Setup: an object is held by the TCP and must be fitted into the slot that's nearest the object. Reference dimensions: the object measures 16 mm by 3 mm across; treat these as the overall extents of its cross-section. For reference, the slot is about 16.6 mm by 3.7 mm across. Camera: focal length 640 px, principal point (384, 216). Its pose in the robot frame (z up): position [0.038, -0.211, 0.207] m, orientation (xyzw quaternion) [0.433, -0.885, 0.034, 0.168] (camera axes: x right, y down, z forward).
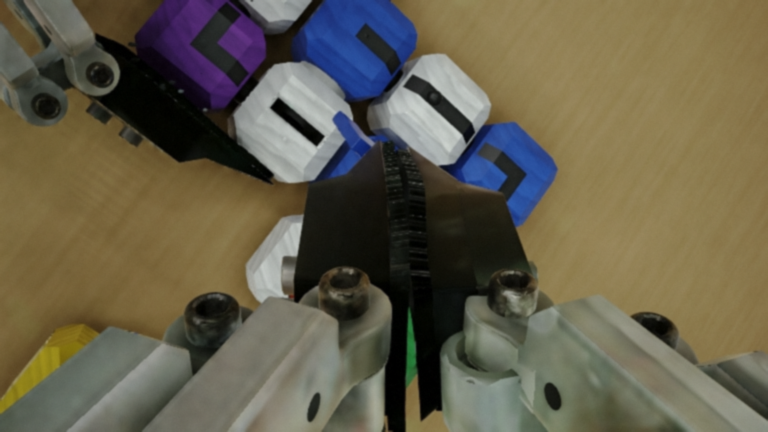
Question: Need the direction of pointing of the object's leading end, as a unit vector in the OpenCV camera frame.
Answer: [-0.27, -0.42, 0.86]
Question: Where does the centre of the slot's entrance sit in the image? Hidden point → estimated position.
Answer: (298, 122)
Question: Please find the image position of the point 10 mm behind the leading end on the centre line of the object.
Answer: (368, 145)
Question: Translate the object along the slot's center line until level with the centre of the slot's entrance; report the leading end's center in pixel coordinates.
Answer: (326, 136)
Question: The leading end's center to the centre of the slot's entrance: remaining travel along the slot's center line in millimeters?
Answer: Can't tell exactly when looking along the axis: about 16 to 36 mm. A look from the side would help.
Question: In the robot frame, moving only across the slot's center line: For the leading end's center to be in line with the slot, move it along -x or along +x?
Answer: +x
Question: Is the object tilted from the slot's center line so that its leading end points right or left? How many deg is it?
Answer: 2° right
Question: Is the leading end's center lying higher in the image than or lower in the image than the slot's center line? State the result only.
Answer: Lower
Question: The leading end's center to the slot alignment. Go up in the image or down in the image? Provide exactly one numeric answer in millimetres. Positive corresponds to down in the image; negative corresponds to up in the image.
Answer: -3.8
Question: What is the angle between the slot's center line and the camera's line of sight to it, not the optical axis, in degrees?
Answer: 12
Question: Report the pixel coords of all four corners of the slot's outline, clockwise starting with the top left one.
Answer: (278, 96), (325, 136), (317, 146), (269, 107)
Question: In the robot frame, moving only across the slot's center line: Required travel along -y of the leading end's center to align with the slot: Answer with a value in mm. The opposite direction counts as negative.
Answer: -4.1
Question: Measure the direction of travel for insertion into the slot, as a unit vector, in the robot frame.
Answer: [0.00, 0.00, -1.00]
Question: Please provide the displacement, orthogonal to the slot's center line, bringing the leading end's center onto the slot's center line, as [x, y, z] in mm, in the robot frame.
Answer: [7.8, 4.1, 0.0]
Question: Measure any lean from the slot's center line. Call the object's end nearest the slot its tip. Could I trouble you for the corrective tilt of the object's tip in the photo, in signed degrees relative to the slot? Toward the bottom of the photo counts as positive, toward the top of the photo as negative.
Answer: +20°
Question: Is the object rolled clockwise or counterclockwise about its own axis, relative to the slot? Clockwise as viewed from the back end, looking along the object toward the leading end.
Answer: Counterclockwise
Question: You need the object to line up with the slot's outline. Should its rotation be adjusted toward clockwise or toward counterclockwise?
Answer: It should be adjusted toward clockwise.
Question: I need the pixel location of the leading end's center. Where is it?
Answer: (357, 132)
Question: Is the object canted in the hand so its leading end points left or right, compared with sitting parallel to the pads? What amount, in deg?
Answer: 15° left
